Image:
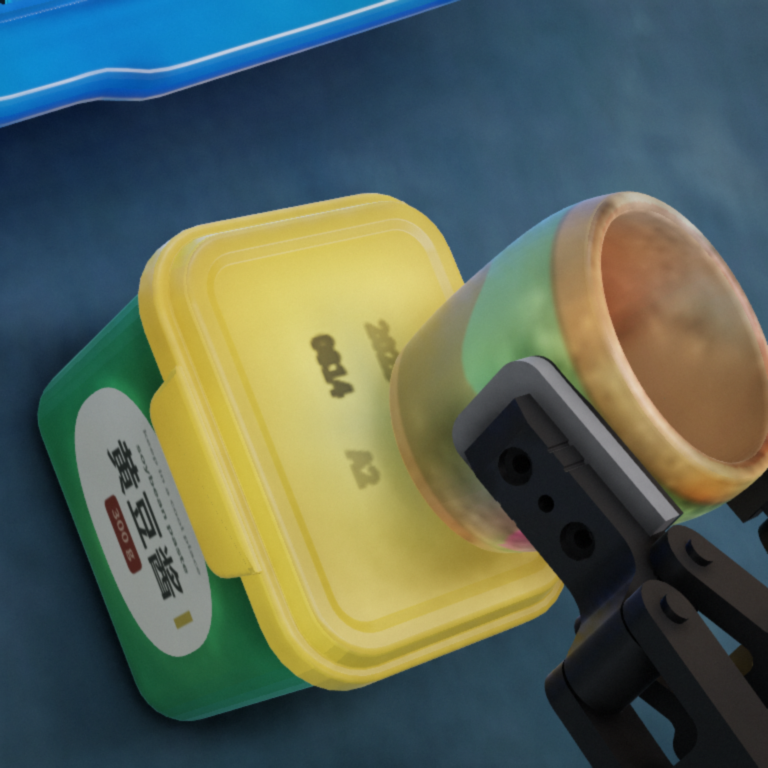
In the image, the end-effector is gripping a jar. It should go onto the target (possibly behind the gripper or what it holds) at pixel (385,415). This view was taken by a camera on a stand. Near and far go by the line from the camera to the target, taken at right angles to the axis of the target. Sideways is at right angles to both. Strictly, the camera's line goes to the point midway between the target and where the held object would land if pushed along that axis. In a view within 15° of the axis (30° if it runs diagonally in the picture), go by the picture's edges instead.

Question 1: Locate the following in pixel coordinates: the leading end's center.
(466, 444)
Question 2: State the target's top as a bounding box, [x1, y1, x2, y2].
[164, 189, 590, 674]
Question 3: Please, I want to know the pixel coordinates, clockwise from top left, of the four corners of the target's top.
(164, 240), (428, 189), (590, 576), (335, 674)
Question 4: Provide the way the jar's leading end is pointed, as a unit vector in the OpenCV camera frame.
[-0.72, 0.39, 0.57]
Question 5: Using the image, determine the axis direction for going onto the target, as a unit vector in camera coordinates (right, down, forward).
[-0.57, 0.34, 0.75]
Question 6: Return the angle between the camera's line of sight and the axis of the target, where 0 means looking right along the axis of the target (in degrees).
41°
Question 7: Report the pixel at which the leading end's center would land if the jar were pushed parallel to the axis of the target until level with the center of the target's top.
(450, 452)
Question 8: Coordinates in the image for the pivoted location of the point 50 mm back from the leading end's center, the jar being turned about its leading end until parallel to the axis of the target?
(639, 350)
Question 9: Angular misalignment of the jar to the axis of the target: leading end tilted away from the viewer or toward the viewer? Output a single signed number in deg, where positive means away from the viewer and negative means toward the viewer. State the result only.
-14
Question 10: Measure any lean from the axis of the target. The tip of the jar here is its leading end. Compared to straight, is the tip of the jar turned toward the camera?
Yes
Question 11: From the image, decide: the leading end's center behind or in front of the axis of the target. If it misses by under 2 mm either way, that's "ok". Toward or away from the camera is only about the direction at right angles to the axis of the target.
Behind
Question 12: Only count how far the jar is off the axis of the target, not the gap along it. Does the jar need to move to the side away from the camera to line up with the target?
No
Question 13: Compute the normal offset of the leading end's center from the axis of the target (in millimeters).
16 mm
